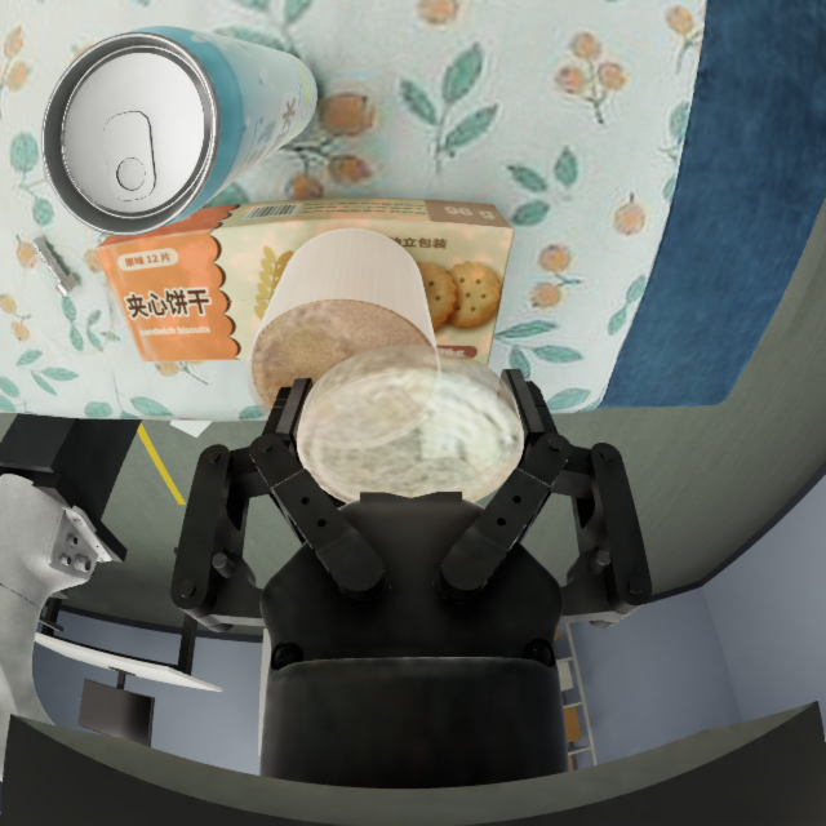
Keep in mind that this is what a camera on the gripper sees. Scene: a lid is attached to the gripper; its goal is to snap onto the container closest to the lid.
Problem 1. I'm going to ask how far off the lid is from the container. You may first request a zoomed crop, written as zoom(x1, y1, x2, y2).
zoom(110, 120, 570, 580)
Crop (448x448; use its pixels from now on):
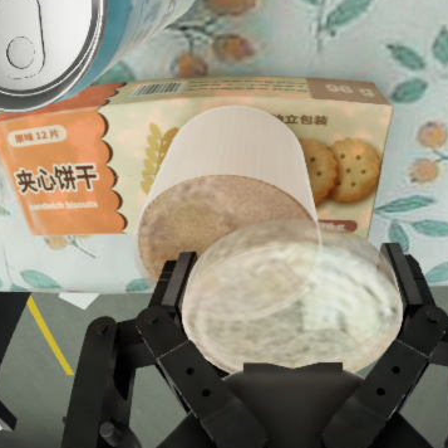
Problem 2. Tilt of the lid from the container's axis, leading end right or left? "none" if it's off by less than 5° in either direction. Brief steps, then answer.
Leading end at (292, 305)
10 mm back along its center line: (292, 326)
If it were straight, that would be at (294, 326)
The difference has a component of 1.6 px left
At about 2.72 px/mm, that's 1.6 / 2.72 = 0.6 mm
Its back end leans asin(0.6 / 10) = 3° that way, so its leading end points right
=> none
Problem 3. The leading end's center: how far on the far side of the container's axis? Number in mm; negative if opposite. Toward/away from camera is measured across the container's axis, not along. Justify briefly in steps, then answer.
Leading end at (292, 305), container at (227, 255)
Gap along the axis ≈ 21.4 mm
Pushed straight on, it lands at (288, 267)
Its miss has a component of 13.2 px away from the camera
Scale that way ≈ 1.81 px/mm
Offset = 13.2 / 1.81 = 7.3 mm
=> +7.3
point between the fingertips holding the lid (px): (291, 249)
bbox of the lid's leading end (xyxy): [187, 219, 397, 364]
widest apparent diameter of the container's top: 181 px
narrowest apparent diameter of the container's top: 139 px
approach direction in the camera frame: [-0.07, -0.71, 0.70]
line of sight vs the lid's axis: 48°
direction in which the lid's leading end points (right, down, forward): [-0.01, -0.71, 0.70]
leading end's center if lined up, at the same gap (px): (224, 293)
